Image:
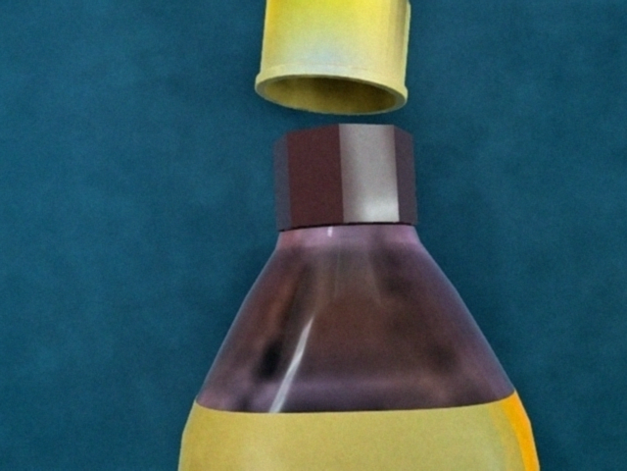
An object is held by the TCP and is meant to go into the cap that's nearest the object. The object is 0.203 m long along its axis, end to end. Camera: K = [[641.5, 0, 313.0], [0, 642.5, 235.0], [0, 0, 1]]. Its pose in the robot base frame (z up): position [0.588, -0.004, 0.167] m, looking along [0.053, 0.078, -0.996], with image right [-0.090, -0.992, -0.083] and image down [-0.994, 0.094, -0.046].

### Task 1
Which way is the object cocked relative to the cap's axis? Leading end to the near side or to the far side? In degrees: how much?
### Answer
Far side, 1.3°

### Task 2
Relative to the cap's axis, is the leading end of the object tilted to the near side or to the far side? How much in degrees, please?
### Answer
Far side, 1.3°

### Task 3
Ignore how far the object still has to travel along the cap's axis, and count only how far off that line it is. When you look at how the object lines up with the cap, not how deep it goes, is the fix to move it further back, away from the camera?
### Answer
Yes

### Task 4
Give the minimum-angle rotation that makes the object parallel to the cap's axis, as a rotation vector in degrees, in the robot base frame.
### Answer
[0, -1, -8]

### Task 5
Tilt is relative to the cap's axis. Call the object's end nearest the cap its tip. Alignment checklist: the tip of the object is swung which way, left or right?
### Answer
left

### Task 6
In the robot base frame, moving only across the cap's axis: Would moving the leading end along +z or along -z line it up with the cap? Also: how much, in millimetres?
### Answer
-z, 12 mm

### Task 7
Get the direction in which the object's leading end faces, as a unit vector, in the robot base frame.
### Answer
[1.00, -0.05, -0.01]

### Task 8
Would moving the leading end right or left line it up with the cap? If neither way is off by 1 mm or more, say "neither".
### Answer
Left

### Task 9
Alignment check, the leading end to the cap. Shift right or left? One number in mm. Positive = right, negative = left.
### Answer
-3

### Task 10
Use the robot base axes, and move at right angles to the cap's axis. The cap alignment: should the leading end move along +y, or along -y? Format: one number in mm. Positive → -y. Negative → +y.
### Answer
-4

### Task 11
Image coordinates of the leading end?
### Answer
(341, 139)

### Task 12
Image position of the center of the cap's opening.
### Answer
(330, 96)

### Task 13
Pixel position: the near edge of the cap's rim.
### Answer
(331, 77)

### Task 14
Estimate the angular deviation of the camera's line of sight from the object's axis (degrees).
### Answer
78.1°

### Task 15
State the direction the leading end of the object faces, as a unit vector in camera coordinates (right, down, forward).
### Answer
[-0.04, -1.00, 0.06]

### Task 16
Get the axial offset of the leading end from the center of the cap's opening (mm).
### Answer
11 mm

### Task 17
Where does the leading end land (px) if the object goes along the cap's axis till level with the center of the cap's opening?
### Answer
(346, 82)

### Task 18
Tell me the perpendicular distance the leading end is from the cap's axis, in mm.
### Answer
12 mm
